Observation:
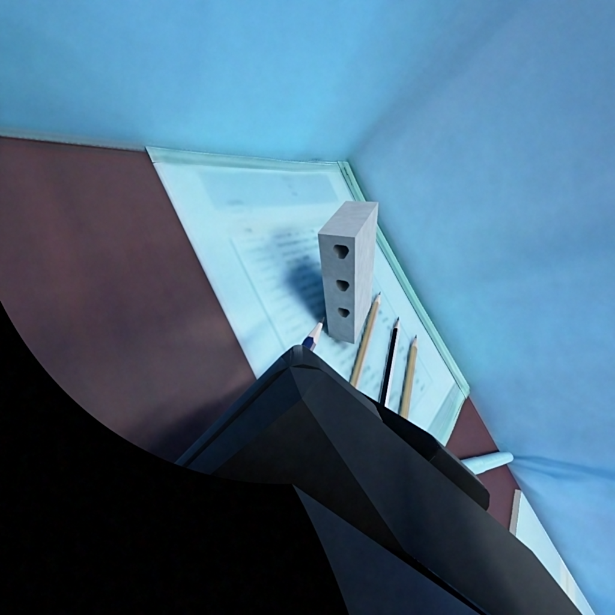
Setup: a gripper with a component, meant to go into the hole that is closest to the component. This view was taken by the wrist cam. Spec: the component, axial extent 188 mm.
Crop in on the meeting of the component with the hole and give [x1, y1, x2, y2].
[290, 260, 410, 380]
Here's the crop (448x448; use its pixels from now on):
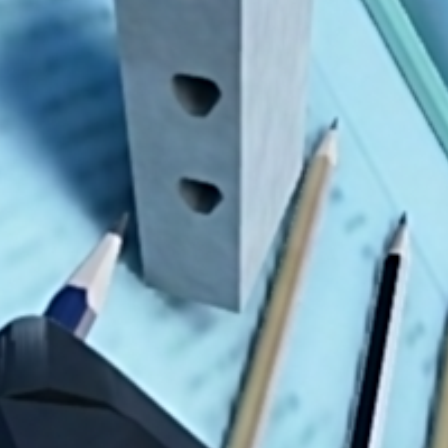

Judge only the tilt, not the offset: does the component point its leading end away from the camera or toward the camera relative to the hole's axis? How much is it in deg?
away, 4 deg

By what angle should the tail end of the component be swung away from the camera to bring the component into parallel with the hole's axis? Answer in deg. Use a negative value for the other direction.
4

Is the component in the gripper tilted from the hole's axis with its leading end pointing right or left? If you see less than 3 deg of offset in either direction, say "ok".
ok

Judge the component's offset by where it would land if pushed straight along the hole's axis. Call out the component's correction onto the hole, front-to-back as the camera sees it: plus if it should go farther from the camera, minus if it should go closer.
-2 mm

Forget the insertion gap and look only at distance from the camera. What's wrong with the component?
Too far from the camera.

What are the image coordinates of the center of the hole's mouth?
(195, 94)

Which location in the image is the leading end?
(127, 213)

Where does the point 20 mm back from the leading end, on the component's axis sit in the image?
(75, 308)

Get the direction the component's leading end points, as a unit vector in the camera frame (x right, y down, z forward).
[0.40, -0.64, 0.66]

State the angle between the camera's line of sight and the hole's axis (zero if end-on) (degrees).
43 deg

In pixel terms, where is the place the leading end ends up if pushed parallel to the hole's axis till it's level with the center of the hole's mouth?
(192, 100)

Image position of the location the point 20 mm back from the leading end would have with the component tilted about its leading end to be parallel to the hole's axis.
(70, 310)
